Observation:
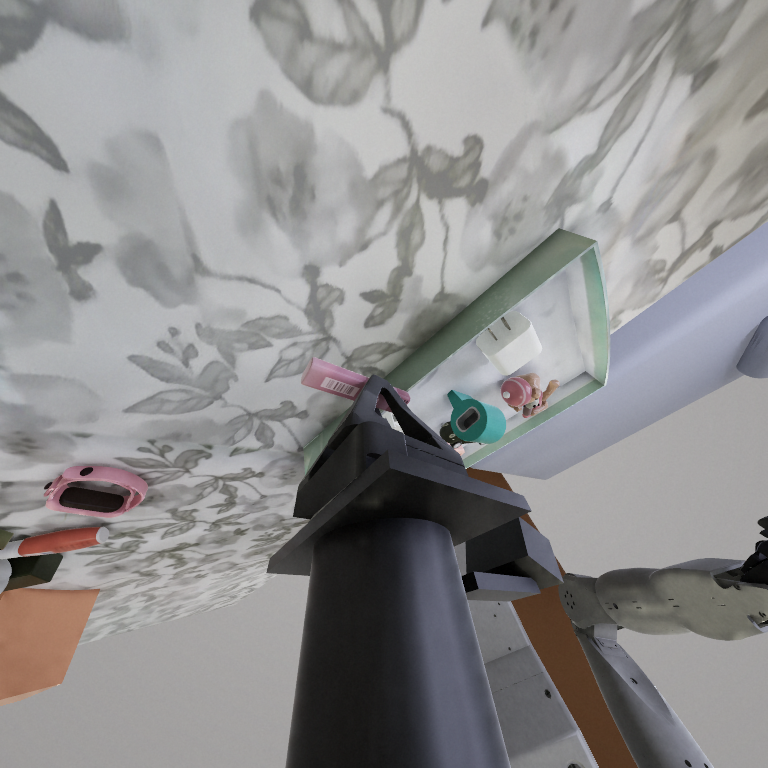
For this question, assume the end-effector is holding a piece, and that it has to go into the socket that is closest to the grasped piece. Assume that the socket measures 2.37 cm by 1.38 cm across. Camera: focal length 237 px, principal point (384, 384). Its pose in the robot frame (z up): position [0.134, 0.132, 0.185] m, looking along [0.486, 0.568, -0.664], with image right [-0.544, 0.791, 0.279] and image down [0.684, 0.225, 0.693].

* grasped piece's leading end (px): (403, 403)
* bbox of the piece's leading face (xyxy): [396, 393, 411, 413]
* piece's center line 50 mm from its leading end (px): (347, 384)
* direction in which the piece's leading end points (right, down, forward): [0.81, 0.31, 0.49]
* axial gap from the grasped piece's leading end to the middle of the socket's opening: 82.4 mm
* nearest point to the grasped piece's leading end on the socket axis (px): (405, 404)
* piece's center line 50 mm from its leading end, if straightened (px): (348, 390)
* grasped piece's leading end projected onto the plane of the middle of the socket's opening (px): (465, 418)
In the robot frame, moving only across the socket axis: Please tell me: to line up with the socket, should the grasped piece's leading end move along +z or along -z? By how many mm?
+z, 2.3 mm
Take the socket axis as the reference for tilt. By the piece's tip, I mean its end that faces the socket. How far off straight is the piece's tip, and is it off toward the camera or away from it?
5°, toward the camera
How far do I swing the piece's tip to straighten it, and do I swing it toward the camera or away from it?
5°, away from the camera
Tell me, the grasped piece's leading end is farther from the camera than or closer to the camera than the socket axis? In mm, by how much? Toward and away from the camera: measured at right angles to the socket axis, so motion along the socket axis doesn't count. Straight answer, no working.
farther, 2.8 mm
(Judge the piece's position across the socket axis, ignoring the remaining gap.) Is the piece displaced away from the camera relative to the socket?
Yes
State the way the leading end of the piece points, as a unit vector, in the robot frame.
[0.01, 0.99, 0.11]
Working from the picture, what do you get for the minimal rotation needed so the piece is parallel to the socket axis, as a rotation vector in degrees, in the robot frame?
[-6, 0, 0]
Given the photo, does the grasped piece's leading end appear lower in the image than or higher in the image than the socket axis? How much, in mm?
higher, 0.3 mm
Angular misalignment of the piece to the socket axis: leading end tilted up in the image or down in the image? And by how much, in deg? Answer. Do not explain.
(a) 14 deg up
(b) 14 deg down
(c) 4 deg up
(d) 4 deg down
d
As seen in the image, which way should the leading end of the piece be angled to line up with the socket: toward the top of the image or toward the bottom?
top
